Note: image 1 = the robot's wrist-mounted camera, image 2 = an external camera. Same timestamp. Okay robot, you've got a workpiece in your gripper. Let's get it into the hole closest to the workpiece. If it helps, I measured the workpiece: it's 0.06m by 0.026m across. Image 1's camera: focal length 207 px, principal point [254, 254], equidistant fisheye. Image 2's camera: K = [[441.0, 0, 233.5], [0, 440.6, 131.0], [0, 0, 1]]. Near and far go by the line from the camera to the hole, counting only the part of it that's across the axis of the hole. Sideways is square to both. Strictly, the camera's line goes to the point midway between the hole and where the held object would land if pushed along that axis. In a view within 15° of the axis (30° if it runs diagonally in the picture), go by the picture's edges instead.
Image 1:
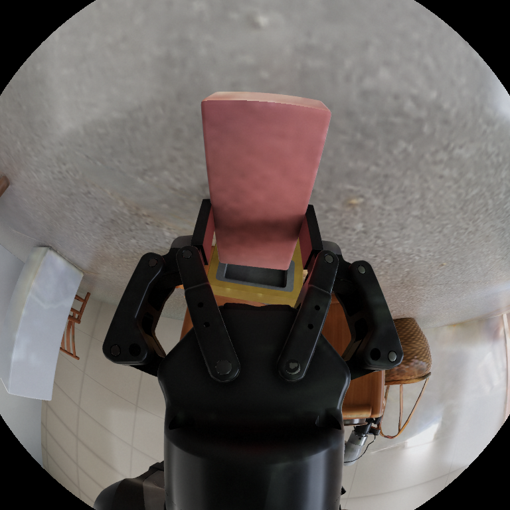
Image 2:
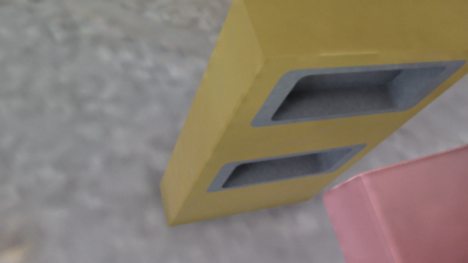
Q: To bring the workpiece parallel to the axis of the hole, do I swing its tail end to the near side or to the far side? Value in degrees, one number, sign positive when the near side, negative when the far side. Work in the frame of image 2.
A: 7

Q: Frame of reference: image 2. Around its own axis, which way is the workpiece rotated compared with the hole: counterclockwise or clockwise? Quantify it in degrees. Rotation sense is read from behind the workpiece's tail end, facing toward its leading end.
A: counterclockwise, 1°

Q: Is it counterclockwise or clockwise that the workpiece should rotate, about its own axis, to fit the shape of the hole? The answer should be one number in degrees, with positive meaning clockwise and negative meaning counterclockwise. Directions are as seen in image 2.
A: 1
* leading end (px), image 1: [254, 255]
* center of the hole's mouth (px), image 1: [256, 269]
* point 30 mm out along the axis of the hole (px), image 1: [260, 255]
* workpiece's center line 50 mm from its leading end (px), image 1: [258, 213]
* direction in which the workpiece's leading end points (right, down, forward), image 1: [-0.05, 0.59, 0.80]
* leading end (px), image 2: [407, 164]
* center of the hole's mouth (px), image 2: [358, 93]
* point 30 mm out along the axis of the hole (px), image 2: [391, 166]
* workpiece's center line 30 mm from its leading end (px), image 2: [444, 250]
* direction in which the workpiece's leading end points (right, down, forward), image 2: [-0.30, -0.91, 0.28]
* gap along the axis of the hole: 30.7 mm
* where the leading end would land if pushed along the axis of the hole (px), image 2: [372, 90]
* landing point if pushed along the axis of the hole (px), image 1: [251, 270]

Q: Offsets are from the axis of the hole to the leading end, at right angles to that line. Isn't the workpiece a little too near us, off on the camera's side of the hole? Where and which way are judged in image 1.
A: Yes

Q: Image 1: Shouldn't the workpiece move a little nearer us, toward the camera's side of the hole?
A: No
